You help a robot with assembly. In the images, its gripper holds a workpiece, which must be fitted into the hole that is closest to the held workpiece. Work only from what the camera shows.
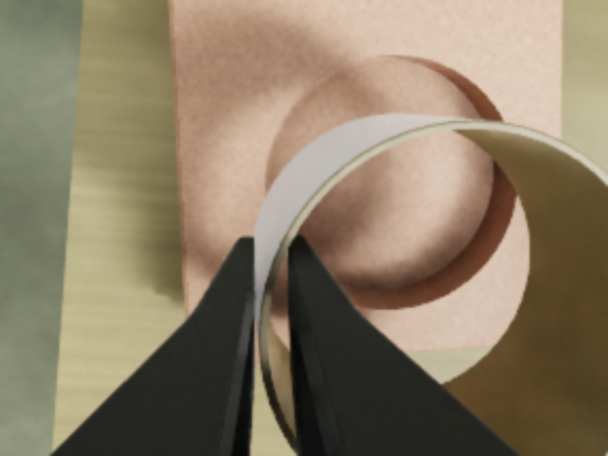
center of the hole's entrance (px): (393, 185)
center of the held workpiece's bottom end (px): (395, 258)
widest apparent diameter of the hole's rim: 258 px
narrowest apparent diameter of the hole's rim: 248 px
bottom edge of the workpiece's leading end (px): (394, 399)
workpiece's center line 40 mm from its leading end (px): (452, 314)
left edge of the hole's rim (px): (264, 186)
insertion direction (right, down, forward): [-0.08, -0.09, 0.99]
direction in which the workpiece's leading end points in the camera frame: [-0.08, -0.06, 1.00]
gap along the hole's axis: 23.2 mm
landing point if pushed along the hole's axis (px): (375, 235)
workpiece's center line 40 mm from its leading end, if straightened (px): (451, 320)
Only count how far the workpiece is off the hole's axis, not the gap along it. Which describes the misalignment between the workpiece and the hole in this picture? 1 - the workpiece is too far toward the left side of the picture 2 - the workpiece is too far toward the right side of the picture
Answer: 1
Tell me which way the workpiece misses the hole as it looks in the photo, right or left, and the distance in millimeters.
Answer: Left, 5.7 millimeters
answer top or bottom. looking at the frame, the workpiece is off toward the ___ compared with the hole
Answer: bottom
